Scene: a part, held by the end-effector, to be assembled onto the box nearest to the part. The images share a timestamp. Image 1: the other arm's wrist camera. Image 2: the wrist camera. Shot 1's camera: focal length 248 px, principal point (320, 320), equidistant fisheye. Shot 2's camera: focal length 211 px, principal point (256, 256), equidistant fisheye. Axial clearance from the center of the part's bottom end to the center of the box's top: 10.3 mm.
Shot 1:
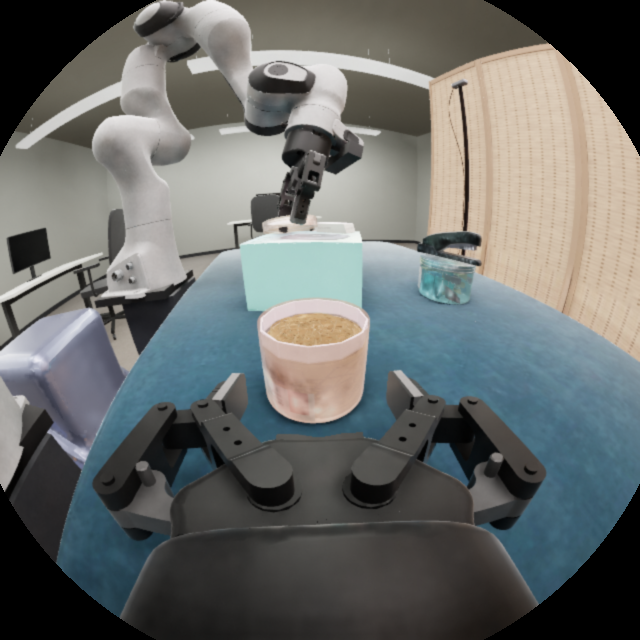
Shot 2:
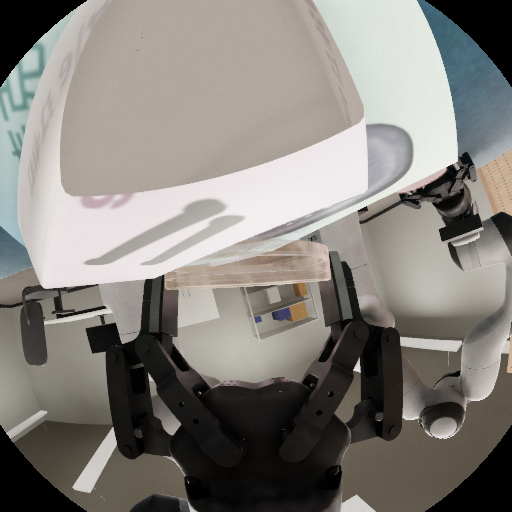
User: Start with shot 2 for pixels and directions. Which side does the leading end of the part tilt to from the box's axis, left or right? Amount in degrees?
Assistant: Right, 11.9 degrees
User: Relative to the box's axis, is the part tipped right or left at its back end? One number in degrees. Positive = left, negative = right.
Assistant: 11.9
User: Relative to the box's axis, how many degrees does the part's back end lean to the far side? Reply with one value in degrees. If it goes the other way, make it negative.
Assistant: 0.2
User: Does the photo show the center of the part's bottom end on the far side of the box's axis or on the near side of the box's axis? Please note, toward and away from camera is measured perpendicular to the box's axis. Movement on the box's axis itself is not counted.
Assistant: Far side
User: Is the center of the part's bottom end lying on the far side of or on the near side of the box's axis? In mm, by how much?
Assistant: Far side, 29.4 mm
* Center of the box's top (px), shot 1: (308, 234)
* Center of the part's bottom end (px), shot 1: (290, 229)
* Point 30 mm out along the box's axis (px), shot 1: (308, 216)
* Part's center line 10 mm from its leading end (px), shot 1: (289, 223)
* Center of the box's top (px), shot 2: (240, 221)
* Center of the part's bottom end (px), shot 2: (246, 257)
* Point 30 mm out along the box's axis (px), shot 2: (260, 295)
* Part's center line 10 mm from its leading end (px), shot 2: (247, 276)
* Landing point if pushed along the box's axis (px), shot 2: (241, 238)
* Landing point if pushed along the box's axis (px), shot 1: (290, 236)
